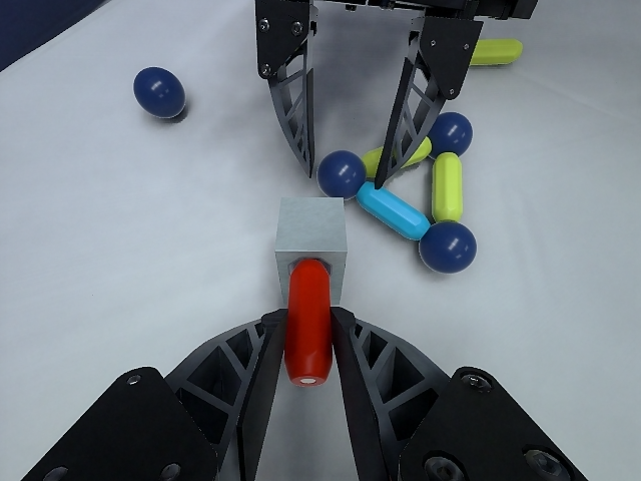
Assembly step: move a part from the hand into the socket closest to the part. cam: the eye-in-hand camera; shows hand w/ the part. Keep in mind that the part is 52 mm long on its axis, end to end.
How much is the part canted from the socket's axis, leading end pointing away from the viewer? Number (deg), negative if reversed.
+3
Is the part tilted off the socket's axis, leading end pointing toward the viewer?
no
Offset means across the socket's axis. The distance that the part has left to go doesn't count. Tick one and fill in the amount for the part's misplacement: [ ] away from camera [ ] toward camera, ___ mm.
Toward camera, 5.6 mm
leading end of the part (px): [309, 267]
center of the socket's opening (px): [310, 270]
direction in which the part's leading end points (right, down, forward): [-0.01, -0.73, 0.68]
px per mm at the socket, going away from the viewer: 1.1
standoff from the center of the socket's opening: 1.9 mm
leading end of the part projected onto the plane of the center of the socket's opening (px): [310, 263]
